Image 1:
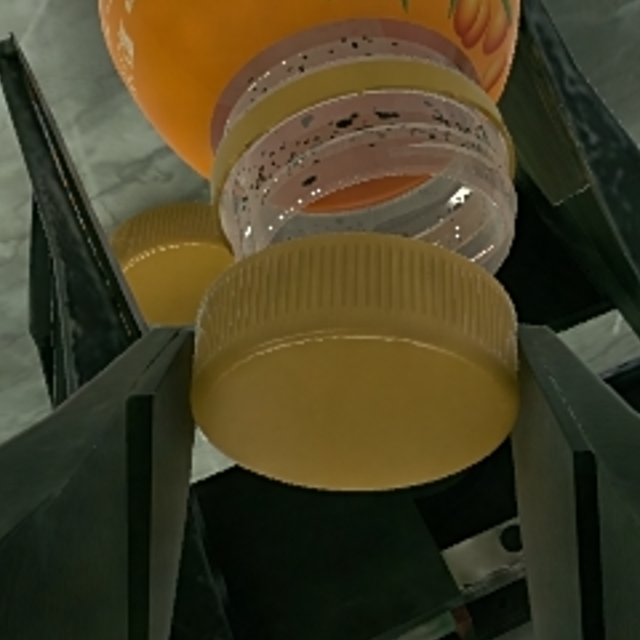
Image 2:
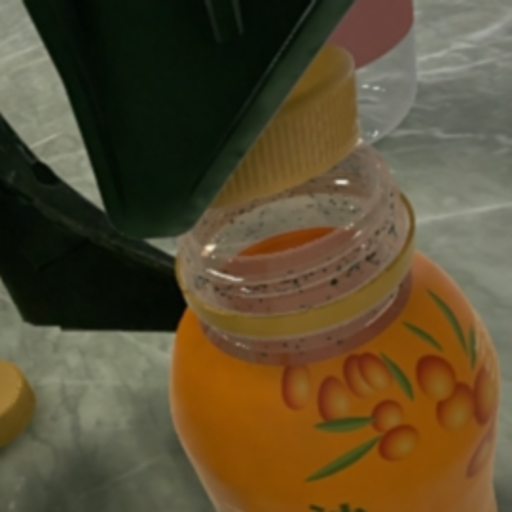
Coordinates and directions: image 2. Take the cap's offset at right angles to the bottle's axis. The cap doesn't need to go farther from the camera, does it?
No, it doesn't.

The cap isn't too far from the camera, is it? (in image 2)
Yes, it is.

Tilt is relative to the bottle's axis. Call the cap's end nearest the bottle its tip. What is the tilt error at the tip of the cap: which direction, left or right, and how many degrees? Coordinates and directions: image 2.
Left, 5°

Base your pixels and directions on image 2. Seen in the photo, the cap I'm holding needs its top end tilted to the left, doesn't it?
Yes

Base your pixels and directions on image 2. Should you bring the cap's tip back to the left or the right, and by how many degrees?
The right, 5°

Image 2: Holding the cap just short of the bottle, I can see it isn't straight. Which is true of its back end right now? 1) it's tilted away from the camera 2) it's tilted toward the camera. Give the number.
1

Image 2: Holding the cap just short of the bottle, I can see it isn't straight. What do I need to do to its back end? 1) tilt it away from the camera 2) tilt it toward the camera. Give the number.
2

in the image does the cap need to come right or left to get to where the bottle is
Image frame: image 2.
right

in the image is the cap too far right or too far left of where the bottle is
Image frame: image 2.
too far left

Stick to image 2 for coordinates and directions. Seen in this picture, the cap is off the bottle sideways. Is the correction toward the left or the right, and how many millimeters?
Toward the right, 5 mm
